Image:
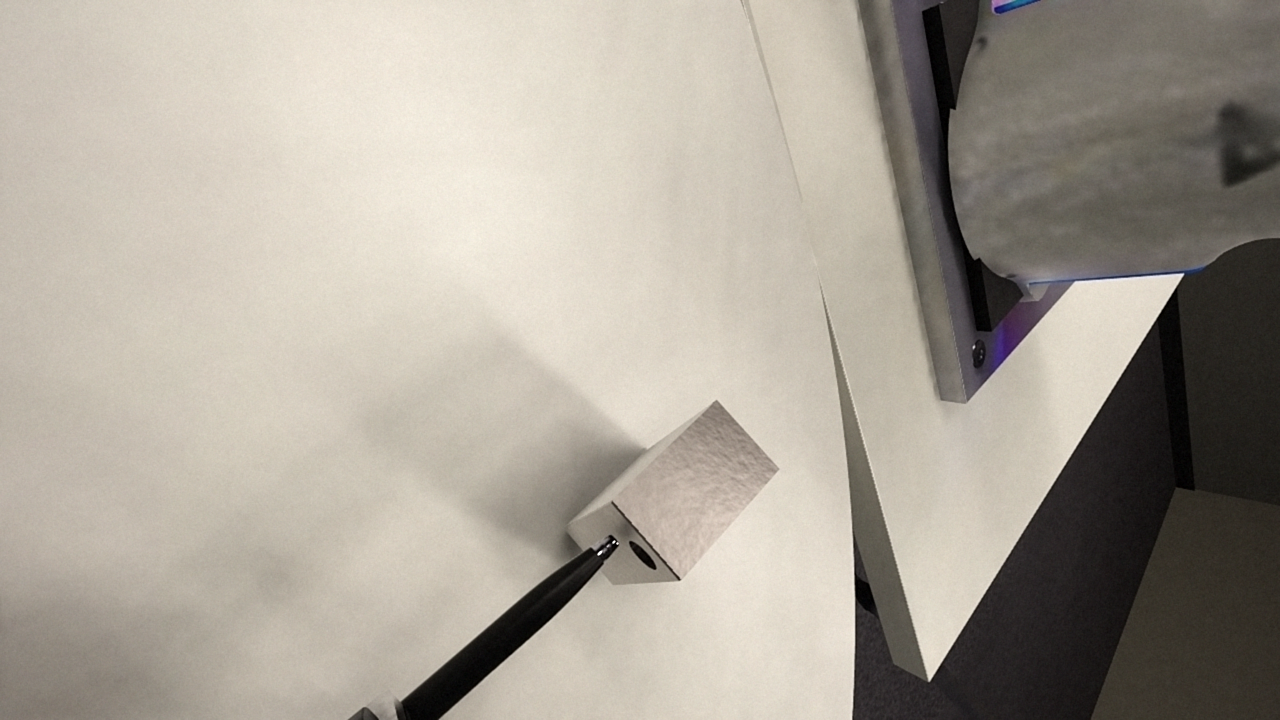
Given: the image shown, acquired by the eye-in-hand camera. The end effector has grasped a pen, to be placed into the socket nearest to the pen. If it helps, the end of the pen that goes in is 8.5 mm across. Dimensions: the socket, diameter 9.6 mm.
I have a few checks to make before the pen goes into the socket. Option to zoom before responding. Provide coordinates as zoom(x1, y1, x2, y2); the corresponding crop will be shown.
zoom(510, 460, 670, 620)
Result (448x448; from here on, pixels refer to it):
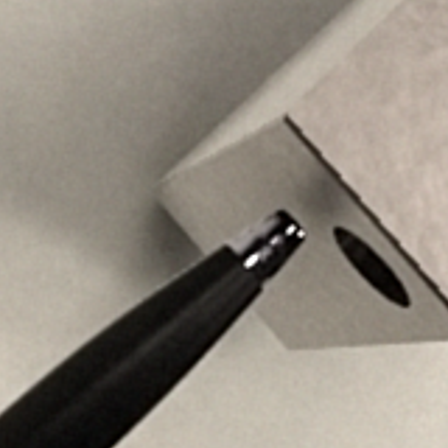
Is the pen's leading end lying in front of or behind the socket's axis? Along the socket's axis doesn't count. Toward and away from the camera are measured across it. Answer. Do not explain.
behind
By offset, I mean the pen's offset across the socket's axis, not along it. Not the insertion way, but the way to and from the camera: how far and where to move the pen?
3 mm closer to the camera
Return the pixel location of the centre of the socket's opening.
(371, 267)
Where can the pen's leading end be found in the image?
(294, 222)
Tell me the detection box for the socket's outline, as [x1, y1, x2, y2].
[333, 226, 410, 308]
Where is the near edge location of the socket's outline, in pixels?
(382, 257)
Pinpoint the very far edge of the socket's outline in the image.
(361, 276)
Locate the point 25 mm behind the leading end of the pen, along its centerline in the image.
(74, 414)
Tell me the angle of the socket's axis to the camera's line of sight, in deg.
75°
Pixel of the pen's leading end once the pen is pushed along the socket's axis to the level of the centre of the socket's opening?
(305, 211)
